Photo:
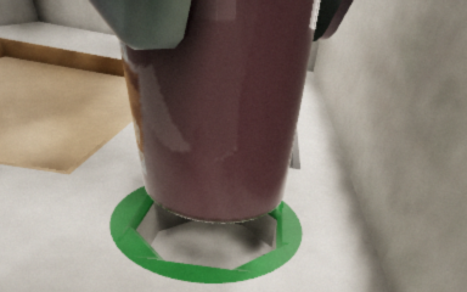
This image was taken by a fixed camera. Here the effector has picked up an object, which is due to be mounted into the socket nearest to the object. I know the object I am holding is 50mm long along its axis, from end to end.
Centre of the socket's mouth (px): (212, 218)
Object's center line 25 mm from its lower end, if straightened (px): (219, 46)
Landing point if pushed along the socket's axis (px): (216, 215)

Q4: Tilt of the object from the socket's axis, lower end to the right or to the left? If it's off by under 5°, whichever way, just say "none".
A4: none

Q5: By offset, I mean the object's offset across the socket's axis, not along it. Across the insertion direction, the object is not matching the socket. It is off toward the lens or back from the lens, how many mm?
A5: Back from the lens, 2 mm.

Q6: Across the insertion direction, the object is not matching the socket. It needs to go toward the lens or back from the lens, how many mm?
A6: Toward the lens, 2 mm.
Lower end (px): (217, 188)
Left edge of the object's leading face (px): (146, 183)
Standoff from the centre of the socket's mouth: 7 mm
